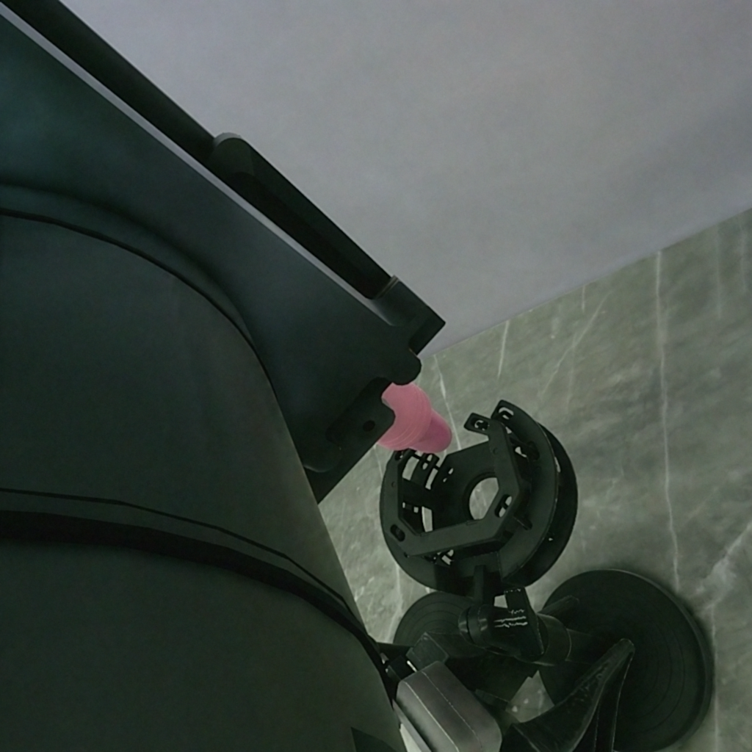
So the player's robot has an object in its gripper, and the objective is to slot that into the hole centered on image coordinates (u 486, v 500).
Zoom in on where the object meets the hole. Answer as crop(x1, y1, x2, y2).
crop(330, 390, 540, 600)
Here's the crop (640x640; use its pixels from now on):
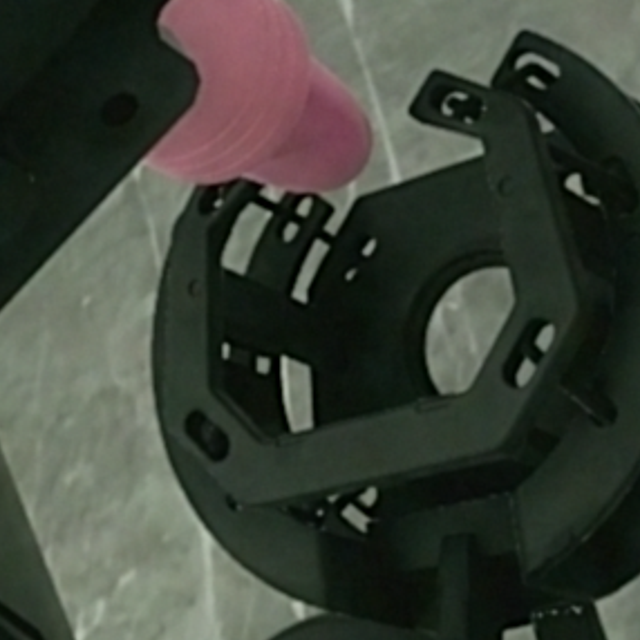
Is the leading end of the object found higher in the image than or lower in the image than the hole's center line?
Higher
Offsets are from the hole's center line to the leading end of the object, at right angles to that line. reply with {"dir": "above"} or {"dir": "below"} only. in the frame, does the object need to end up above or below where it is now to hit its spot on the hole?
{"dir": "below"}
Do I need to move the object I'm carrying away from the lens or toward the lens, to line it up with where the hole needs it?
I need to move it toward the lens.
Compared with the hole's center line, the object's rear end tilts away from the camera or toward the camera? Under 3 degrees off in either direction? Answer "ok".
Toward
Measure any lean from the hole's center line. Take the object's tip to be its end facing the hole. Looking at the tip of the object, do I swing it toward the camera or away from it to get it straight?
Toward
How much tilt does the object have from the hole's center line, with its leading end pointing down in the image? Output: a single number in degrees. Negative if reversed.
-1
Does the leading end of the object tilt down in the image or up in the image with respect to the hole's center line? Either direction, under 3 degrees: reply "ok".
ok
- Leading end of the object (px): (332, 147)
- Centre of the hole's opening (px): (477, 336)
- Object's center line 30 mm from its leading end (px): (240, 94)
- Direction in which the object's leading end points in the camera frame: [0.57, 0.36, 0.74]
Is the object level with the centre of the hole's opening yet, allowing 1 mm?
No
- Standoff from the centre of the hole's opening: 49.1 mm
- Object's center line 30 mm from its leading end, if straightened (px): (226, 82)
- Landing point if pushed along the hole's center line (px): (475, 235)
